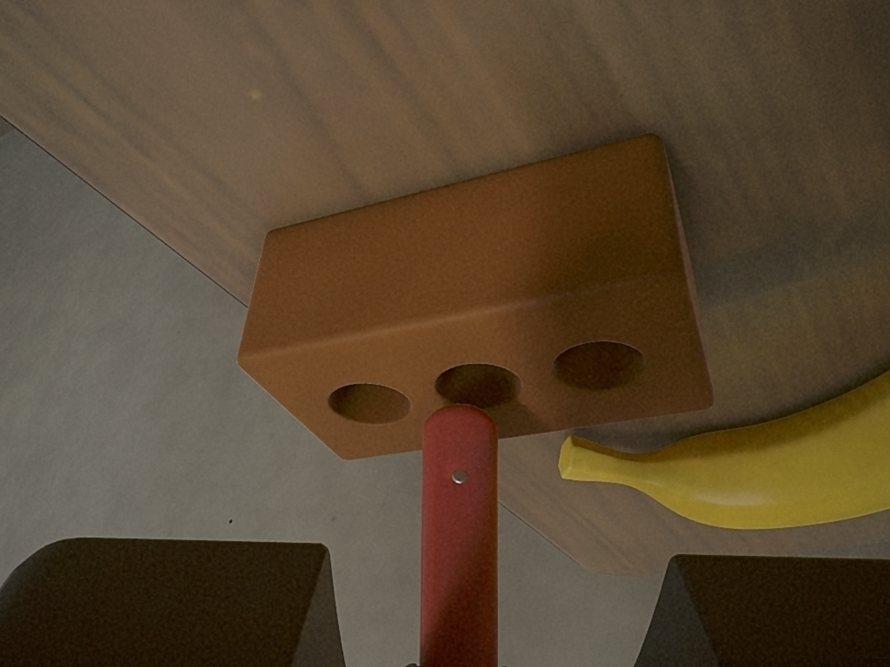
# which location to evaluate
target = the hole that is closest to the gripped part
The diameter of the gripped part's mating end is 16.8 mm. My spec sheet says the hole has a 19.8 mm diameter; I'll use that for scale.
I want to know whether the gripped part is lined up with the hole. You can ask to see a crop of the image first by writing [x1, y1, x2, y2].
[190, 227, 630, 667]
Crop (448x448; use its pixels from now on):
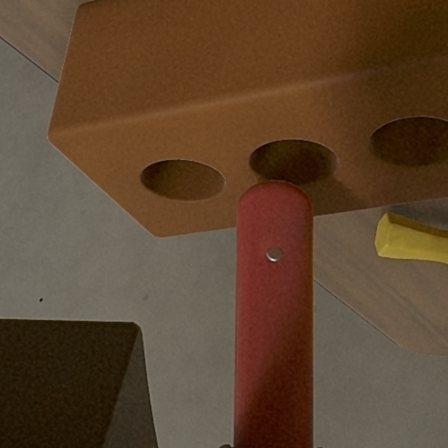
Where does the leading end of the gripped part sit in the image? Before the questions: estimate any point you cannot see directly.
[275, 186]
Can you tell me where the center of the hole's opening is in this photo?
[293, 163]
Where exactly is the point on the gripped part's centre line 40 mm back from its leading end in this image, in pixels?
[273, 370]
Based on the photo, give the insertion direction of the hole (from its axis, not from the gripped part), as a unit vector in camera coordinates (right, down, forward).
[0.03, -0.82, 0.57]
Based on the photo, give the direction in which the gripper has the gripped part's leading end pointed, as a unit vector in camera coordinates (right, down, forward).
[0.02, -0.86, 0.52]
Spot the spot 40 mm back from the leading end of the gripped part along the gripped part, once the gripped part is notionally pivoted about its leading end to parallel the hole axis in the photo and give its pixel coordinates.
[271, 366]
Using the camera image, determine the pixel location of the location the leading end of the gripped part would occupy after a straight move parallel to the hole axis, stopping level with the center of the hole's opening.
[275, 163]
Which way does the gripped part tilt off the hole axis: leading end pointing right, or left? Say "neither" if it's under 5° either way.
neither
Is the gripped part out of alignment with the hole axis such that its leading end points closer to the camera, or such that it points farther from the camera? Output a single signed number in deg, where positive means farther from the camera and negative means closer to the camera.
-4
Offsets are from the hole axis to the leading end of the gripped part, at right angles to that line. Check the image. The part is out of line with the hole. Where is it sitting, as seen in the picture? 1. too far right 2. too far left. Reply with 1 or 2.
2
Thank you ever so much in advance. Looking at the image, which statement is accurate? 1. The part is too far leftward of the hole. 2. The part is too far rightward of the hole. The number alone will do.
1
